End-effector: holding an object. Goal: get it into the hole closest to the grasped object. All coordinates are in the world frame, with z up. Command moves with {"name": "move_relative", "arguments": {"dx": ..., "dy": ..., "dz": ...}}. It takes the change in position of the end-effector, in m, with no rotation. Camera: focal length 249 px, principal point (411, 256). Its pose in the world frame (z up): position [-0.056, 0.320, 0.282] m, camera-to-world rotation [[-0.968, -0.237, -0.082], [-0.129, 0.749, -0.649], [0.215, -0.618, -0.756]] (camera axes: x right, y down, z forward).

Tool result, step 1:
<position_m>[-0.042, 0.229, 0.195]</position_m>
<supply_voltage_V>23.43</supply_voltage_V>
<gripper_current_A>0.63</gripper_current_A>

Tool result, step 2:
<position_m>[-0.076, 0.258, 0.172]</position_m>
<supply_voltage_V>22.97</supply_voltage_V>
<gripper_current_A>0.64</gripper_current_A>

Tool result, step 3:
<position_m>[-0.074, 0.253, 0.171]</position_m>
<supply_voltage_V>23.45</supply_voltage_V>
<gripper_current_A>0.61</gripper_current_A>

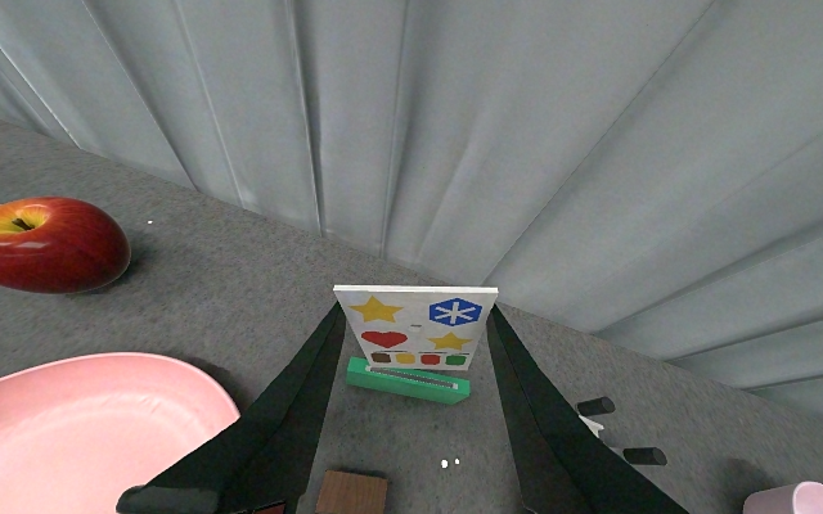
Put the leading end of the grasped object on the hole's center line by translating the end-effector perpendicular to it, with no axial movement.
{"name": "move_relative", "arguments": {"dx": -0.003, "dy": -0.001, "dz": 0.000}}
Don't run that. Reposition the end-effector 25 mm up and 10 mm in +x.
{"name": "move_relative", "arguments": {"dx": 0.010, "dy": 0.000, "dz": 0.025}}
